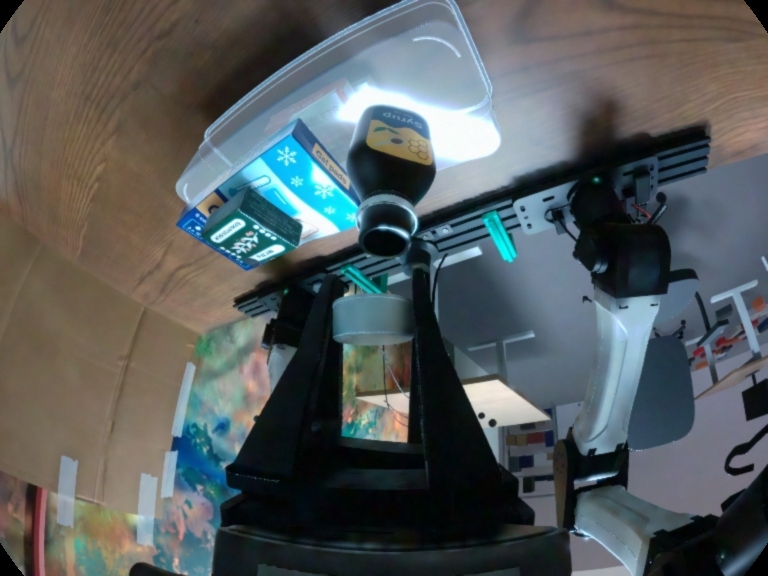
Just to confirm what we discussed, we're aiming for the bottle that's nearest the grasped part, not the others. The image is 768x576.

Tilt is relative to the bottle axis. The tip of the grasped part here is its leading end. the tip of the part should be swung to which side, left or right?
right

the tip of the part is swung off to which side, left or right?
left

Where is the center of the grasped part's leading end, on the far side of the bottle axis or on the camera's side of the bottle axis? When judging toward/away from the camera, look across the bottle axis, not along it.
camera's side

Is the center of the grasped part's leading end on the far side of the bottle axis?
no

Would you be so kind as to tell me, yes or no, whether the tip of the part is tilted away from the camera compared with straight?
No
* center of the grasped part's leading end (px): [372, 304]
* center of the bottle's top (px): [384, 243]
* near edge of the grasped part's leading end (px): [374, 292]
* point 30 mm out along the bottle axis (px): [379, 299]
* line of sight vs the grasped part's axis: 75 degrees
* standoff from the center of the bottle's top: 36 mm
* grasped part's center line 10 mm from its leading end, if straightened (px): [370, 328]
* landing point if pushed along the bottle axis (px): [379, 233]
